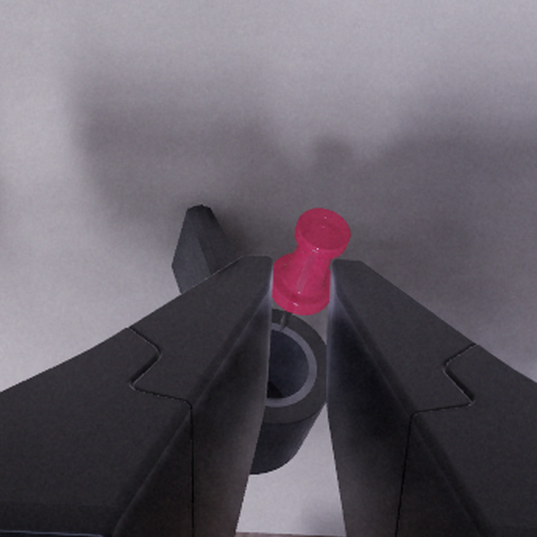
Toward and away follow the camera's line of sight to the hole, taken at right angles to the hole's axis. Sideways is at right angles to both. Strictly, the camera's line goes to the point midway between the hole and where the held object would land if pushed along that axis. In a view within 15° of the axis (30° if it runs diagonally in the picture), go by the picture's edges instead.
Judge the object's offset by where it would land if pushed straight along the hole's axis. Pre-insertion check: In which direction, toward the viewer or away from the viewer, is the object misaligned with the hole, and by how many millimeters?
Toward the viewer, 5 mm

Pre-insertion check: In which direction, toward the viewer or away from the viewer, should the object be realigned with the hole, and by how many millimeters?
Away from the viewer, 5 mm
